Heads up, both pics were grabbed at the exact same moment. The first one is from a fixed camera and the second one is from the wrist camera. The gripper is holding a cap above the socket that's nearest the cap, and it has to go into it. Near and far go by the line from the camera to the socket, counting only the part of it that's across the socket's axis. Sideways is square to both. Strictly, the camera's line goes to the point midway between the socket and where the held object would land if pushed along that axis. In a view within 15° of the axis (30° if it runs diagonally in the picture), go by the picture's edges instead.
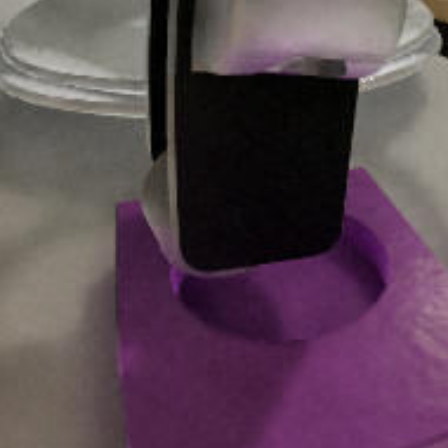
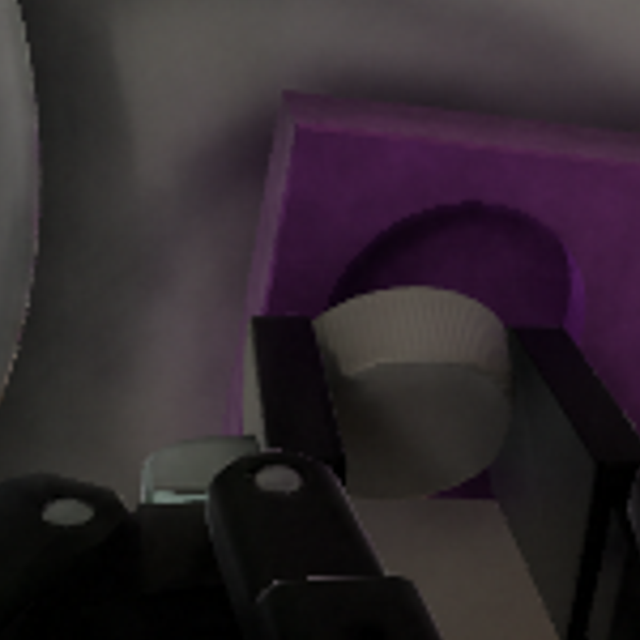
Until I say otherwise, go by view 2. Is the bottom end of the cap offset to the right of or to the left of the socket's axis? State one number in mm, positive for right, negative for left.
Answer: -9.1
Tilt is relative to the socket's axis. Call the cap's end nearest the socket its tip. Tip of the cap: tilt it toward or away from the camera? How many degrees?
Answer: Away, 15.7°
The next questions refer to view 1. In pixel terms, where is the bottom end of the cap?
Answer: [241, 210]
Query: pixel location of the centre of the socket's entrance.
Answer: [279, 259]
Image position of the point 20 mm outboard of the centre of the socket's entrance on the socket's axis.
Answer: [275, 142]
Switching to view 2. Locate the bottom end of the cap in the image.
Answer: [394, 370]
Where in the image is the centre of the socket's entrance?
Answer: [456, 328]
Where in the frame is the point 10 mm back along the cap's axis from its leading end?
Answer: [407, 433]
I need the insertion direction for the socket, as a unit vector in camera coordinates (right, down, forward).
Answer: [-0.06, -0.43, 0.90]
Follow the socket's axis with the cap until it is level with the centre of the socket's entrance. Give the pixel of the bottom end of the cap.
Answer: [386, 350]
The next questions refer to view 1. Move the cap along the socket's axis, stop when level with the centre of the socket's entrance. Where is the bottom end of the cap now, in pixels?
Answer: [244, 234]
